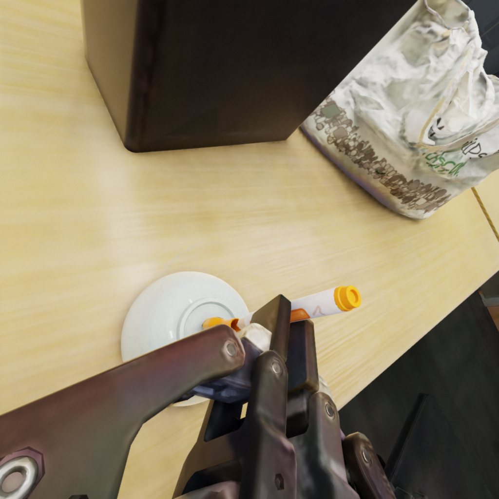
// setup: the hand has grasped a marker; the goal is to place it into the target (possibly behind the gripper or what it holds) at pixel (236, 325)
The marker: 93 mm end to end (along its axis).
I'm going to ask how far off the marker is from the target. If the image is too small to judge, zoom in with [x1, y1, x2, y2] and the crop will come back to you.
[180, 280, 280, 380]
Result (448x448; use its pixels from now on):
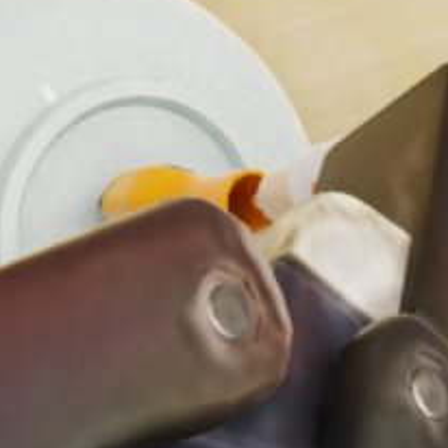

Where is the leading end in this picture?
[256, 201]

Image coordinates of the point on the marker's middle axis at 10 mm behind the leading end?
[290, 194]

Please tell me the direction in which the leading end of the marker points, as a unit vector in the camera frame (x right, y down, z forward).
[-0.53, 0.35, 0.77]

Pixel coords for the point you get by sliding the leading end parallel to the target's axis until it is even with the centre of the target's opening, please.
[252, 202]

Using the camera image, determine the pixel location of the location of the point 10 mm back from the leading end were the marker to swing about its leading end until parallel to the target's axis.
[287, 198]

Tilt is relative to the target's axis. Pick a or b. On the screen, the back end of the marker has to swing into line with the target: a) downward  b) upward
a

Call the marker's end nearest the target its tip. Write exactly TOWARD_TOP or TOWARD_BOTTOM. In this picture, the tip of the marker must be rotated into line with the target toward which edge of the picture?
TOWARD_TOP

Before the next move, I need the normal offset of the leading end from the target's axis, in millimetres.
0.3
